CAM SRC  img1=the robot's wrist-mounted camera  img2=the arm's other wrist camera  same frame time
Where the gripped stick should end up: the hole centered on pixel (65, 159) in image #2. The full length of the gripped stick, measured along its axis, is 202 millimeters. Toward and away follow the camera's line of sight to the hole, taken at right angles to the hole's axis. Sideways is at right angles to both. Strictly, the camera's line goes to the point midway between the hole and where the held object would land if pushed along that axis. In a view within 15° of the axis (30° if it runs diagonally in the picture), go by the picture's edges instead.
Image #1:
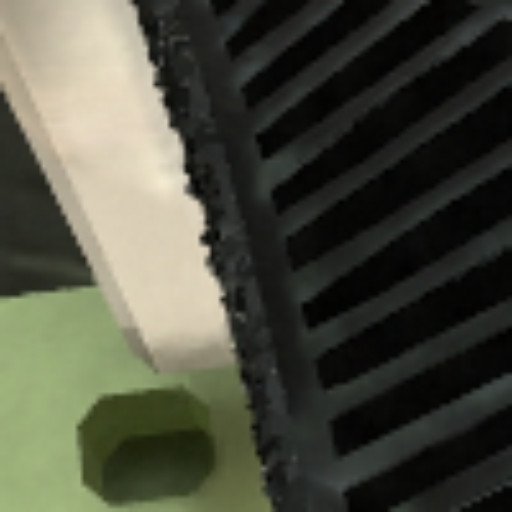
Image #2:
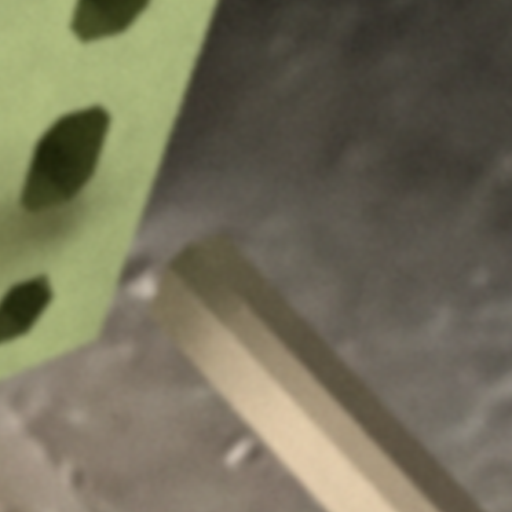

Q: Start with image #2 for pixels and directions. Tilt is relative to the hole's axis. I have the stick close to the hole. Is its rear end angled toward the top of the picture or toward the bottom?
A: Bottom

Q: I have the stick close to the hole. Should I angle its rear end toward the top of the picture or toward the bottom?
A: Top

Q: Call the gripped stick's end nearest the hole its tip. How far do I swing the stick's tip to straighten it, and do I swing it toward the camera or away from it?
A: 2°, toward the camera

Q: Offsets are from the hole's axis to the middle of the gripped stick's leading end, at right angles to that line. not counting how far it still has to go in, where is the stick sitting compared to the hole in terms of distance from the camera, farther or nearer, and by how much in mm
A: farther, 9 mm

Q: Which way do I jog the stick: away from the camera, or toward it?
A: toward

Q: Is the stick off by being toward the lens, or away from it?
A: Away from the lens, 9 mm.
